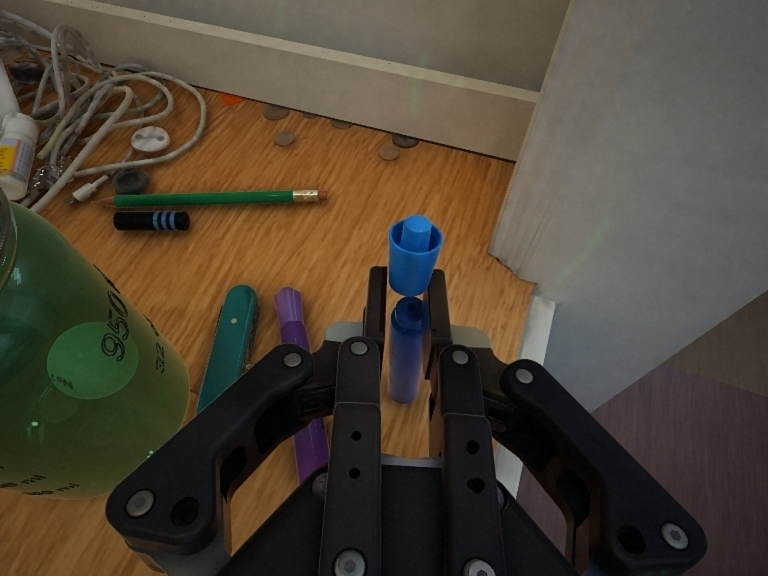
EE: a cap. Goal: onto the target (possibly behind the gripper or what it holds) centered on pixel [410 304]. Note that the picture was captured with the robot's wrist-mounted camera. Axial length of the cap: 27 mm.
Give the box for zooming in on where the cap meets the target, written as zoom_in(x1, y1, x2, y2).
zoom_in(350, 180, 490, 320)
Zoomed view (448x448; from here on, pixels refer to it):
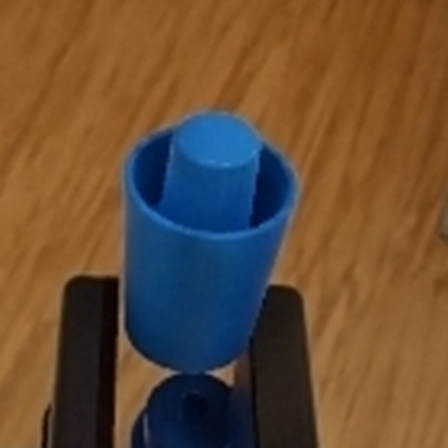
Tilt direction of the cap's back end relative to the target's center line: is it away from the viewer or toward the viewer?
Away
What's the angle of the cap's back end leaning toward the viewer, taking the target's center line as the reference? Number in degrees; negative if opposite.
-11
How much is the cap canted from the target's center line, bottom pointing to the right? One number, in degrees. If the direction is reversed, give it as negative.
-3
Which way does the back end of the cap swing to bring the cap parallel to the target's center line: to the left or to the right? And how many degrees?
Left, 3 degrees
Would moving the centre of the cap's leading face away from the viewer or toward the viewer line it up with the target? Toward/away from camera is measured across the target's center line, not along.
Away
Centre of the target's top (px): (194, 399)
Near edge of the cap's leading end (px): (183, 375)
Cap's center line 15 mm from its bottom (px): (202, 229)
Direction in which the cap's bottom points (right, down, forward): [-0.07, 0.67, 0.73]
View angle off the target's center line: 30 degrees
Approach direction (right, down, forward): [0.00, 0.52, 0.85]
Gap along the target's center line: 19.3 mm
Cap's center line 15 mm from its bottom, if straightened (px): (193, 249)
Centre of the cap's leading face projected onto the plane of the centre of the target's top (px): (180, 409)
